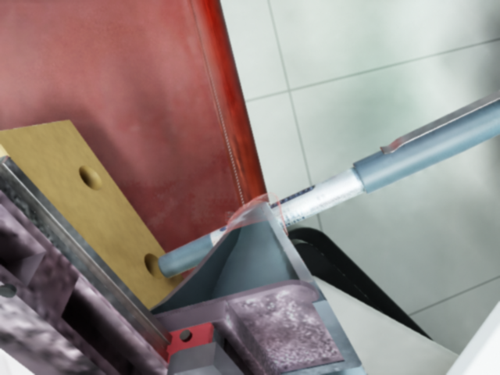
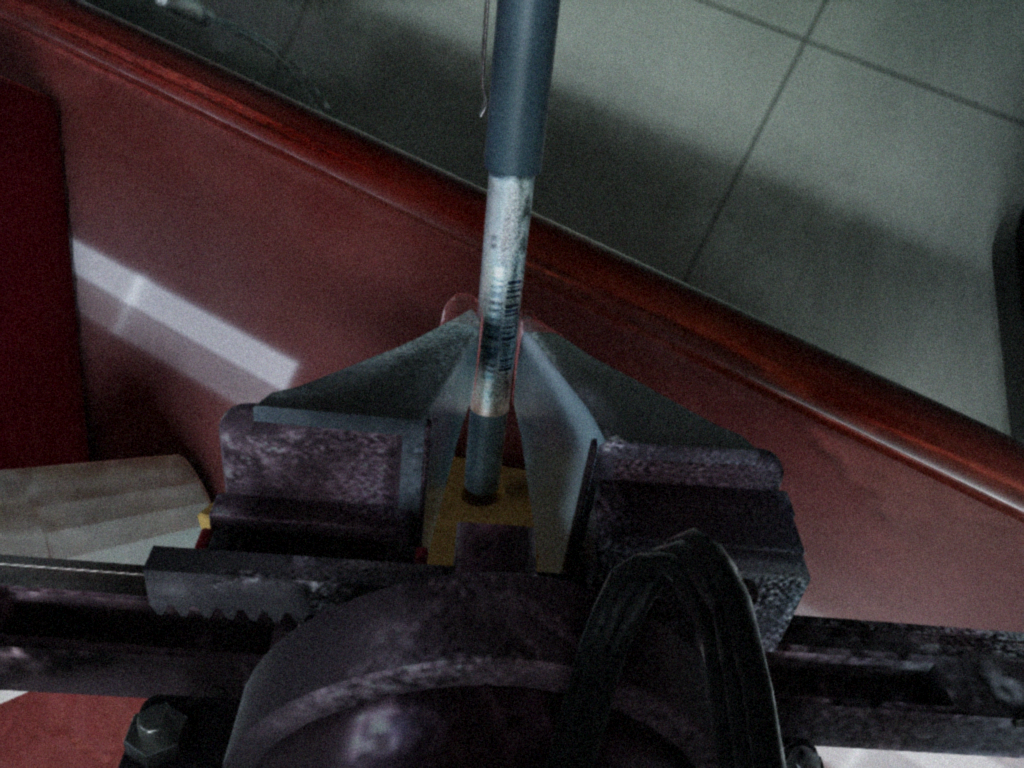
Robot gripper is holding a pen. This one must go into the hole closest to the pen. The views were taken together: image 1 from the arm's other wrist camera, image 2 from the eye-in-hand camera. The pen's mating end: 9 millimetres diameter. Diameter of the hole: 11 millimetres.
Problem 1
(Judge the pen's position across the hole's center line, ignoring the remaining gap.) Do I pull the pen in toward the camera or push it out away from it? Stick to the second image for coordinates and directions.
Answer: Push it out away from the camera, 4.0 mm.

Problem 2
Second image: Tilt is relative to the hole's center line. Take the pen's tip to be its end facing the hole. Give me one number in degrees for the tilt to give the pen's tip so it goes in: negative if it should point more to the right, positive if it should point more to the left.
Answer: -11°
